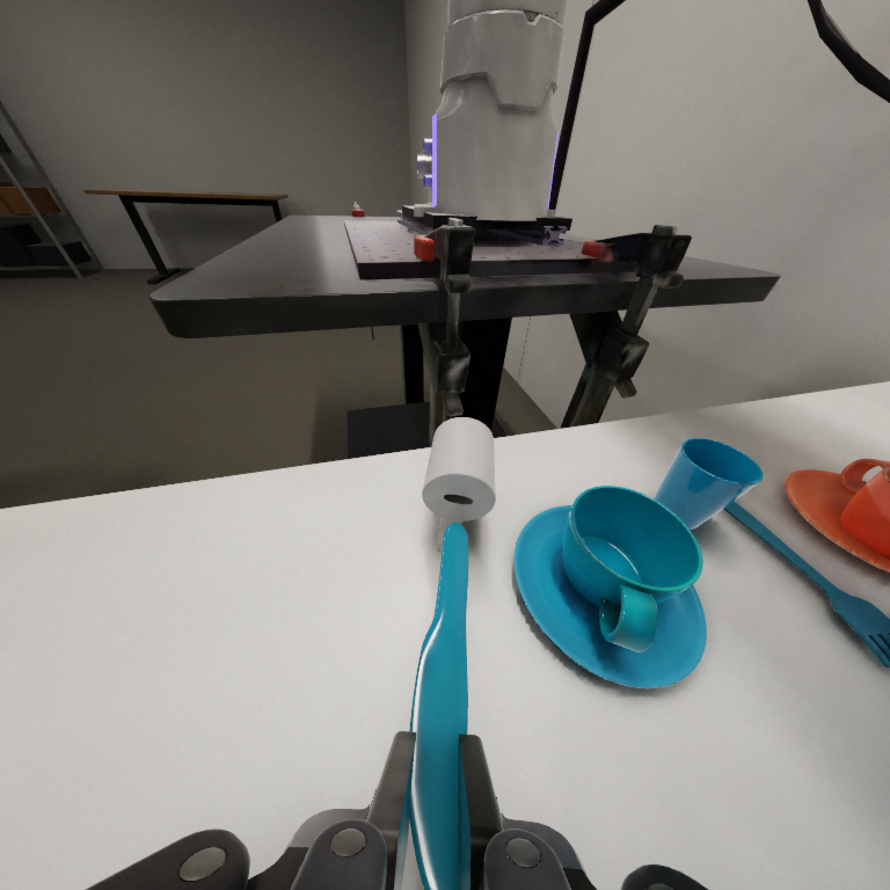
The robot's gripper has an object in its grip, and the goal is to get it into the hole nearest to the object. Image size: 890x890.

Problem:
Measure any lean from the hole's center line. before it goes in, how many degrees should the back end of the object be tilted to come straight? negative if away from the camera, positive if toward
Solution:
-5°

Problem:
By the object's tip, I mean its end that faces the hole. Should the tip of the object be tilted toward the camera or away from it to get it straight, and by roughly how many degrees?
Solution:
Toward the camera, 5°

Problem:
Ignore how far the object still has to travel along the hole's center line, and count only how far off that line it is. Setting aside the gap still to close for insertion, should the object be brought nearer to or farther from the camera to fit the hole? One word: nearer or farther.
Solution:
nearer

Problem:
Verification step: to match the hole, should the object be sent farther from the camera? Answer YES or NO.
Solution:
NO

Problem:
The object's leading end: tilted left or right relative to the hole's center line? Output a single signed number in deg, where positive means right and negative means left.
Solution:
-1

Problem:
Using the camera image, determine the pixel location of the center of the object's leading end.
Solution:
(456, 523)

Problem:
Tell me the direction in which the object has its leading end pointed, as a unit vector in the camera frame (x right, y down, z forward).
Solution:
[0.08, -0.58, 0.81]

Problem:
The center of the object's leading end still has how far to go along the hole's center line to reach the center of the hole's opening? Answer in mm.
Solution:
10.5 mm

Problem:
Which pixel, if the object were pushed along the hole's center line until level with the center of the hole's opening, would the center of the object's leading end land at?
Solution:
(458, 506)
